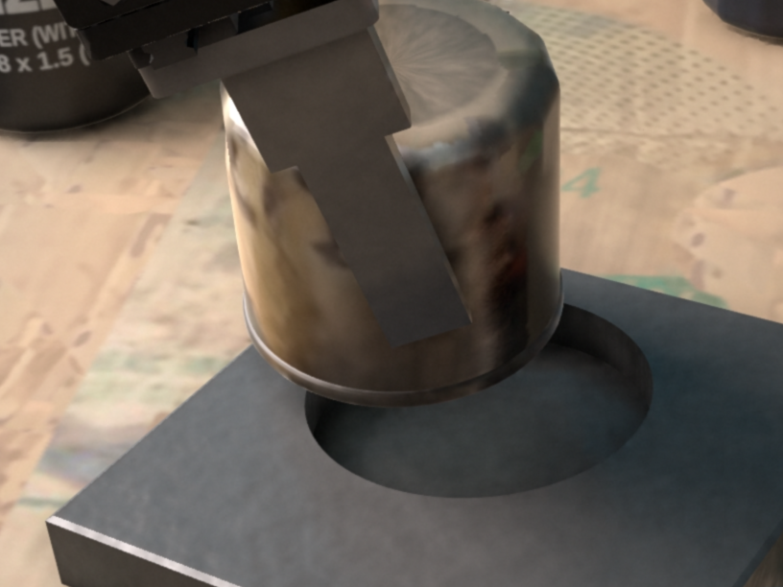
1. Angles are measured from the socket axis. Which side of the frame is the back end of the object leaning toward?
Right
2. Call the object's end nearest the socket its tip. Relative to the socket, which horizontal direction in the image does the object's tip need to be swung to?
Right
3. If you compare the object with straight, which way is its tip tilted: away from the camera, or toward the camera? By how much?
Away from the camera, 7 degrees
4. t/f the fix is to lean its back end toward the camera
false
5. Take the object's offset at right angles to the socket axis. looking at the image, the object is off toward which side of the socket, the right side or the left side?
the left side
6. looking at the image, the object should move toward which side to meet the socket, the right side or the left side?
the right side
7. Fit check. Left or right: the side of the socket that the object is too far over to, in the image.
Left
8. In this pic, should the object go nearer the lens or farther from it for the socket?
Nearer
